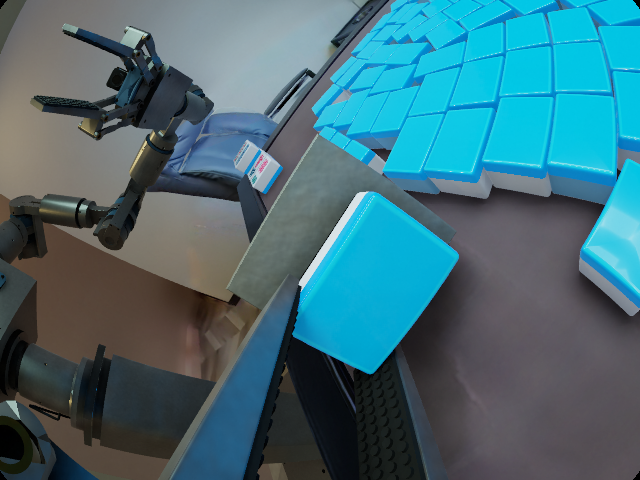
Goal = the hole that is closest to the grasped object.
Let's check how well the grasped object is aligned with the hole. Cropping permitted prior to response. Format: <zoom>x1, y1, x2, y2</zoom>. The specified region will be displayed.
<zoom>220, 130, 460, 370</zoom>
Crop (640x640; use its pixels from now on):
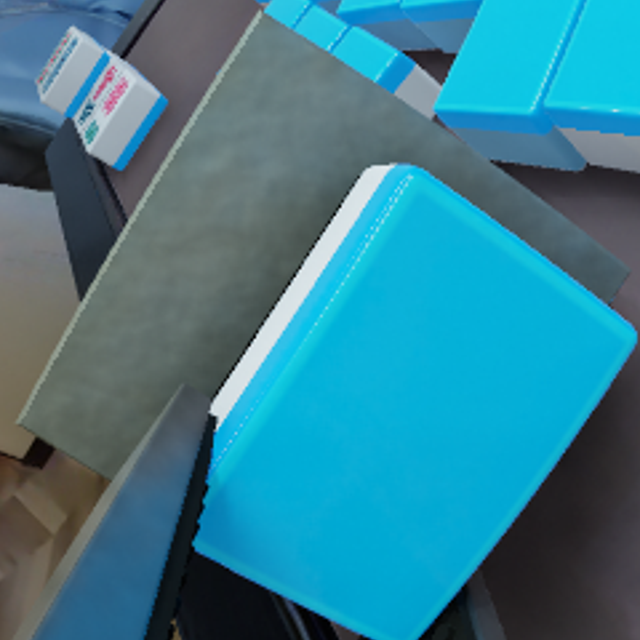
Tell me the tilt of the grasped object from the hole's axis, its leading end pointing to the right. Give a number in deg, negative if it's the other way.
-5
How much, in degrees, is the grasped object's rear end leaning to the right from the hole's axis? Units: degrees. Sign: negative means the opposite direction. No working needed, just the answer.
5
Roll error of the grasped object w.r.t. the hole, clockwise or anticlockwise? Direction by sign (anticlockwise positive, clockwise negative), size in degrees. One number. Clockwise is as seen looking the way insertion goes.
0
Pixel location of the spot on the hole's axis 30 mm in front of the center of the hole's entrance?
(400,460)
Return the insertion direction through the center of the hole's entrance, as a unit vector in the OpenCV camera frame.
[0.03, -0.22, 0.97]
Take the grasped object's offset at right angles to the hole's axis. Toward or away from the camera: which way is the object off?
Toward the camera
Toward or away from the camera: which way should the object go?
Away from the camera
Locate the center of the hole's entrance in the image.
(372,375)
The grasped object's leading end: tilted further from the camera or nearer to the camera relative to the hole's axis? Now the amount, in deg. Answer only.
2° further
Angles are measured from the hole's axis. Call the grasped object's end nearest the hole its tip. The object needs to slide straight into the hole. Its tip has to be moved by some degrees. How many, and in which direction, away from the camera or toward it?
2 degrees, toward the camera.
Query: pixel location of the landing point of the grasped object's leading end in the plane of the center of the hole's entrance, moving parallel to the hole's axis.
(370,364)
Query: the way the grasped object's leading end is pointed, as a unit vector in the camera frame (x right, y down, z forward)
[-0.03, -0.16, 0.99]
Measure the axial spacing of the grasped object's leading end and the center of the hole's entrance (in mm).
7
